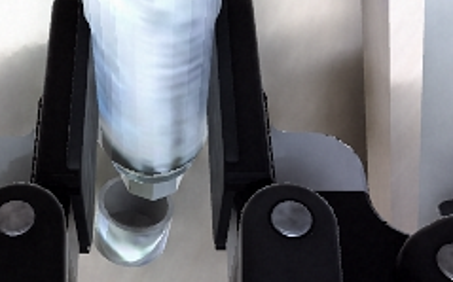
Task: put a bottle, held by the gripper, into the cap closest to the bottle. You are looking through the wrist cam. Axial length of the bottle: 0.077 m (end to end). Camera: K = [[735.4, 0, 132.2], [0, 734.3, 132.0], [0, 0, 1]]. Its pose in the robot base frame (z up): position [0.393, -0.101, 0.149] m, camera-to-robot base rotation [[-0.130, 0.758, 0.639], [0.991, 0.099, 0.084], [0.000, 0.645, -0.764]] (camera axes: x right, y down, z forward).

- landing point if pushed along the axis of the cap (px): [143, 214]
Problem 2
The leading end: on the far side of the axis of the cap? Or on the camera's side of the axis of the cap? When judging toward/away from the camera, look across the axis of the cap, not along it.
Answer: camera's side
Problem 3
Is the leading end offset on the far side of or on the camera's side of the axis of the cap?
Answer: camera's side
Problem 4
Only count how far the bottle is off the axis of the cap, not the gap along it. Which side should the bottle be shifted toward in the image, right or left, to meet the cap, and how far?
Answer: Left, 2.1 mm
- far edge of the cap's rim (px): [140, 179]
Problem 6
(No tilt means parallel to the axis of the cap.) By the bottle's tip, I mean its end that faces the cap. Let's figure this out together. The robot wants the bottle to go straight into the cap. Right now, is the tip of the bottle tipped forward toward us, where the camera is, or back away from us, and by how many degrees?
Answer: Back away from us, 13 degrees.
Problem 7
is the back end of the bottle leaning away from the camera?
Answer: no
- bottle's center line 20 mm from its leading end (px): [151, 116]
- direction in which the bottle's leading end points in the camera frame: [0.02, 0.59, 0.81]
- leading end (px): [152, 173]
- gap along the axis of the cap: 13.4 mm
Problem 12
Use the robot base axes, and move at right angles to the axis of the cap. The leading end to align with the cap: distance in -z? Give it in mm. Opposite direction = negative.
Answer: 3.3
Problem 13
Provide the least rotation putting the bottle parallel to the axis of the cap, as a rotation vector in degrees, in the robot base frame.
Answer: [0, -11, -9]
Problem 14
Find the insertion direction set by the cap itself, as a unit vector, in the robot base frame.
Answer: [1.00, 0.00, -0.05]
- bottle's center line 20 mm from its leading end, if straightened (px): [167, 101]
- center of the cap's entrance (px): [135, 202]
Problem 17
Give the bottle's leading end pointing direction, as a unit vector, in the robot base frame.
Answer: [0.96, 0.15, -0.24]
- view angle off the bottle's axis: 33°
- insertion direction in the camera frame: [-0.13, 0.73, 0.67]
